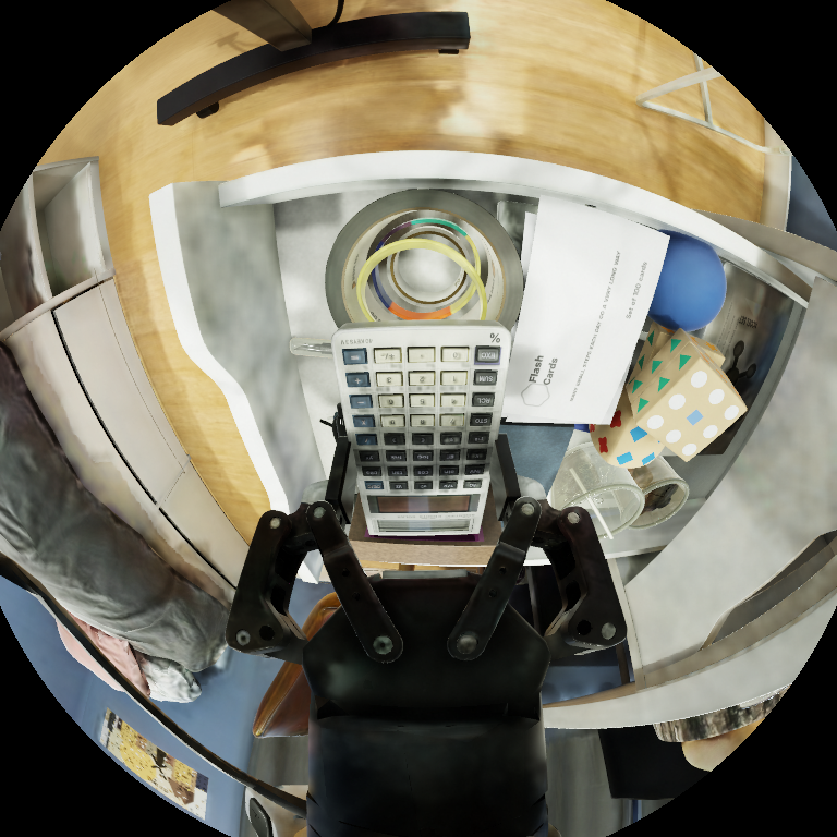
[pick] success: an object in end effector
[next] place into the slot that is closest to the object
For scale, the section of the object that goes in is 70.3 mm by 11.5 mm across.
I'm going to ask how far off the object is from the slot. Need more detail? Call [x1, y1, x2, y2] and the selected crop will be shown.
[300, 220, 640, 560]
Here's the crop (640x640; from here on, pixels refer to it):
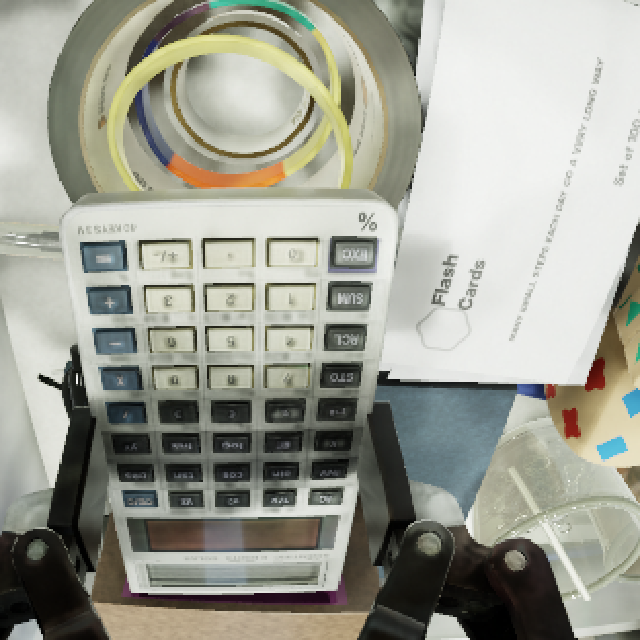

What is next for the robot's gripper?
Turn the object 3° clockwise, as seen from its rear end. Then push it straight in.

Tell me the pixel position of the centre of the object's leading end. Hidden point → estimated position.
(234, 580)

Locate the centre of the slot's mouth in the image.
(234, 586)

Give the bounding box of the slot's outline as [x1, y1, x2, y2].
[131, 567, 337, 603]

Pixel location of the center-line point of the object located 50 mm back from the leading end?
(232, 481)

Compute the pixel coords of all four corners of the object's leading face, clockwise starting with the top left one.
(135, 567), (333, 564), (337, 590), (132, 593)

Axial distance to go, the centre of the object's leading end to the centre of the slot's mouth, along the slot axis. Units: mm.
3.7 mm

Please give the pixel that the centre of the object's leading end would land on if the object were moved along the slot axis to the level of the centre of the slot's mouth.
(234, 586)
